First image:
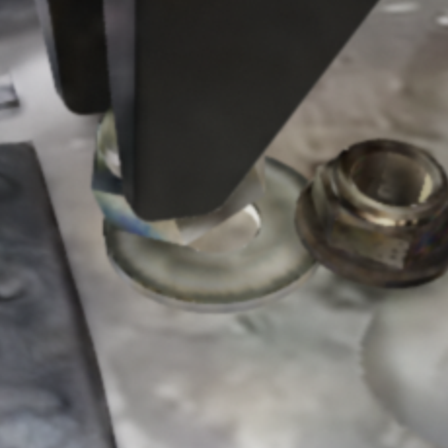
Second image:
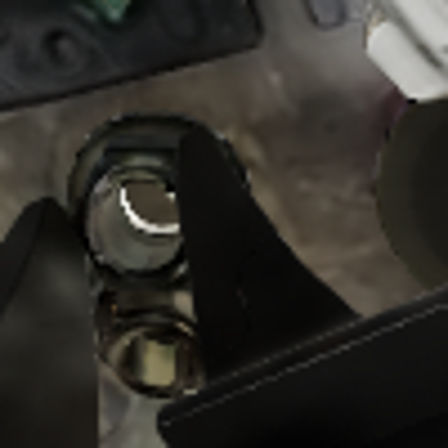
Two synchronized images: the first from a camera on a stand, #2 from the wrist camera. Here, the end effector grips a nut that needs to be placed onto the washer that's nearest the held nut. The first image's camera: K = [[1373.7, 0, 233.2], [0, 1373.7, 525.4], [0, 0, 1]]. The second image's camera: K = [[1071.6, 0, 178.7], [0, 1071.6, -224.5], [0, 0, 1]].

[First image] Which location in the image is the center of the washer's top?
[216, 220]
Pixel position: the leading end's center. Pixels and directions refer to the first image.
[187, 179]
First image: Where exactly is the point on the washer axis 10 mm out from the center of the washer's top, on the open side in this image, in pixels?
[214, 158]
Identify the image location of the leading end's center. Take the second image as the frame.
[154, 204]
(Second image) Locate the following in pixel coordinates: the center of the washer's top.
[158, 201]
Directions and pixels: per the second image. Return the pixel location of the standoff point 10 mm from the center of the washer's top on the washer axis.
[148, 240]
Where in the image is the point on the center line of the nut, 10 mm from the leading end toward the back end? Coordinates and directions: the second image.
[141, 226]
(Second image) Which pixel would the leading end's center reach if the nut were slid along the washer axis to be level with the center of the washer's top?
[160, 181]
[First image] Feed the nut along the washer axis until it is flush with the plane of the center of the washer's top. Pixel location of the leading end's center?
[189, 218]
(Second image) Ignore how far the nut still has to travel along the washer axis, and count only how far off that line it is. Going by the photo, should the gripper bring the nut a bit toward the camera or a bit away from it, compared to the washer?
A bit away from the camera, 3.4 mm.
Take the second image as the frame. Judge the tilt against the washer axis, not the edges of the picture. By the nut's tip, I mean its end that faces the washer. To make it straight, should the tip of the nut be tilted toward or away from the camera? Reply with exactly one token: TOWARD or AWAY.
TOWARD
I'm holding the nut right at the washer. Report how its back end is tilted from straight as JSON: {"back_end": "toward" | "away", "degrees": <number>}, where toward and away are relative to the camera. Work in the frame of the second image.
{"back_end": "toward", "degrees": 15}
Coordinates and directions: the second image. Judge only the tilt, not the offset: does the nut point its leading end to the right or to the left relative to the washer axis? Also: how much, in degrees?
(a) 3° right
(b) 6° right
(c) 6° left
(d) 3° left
b
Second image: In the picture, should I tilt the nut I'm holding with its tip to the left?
Yes
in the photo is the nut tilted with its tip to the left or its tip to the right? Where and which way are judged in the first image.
right
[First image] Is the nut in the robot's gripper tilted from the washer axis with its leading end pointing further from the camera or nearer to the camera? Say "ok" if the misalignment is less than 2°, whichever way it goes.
ok
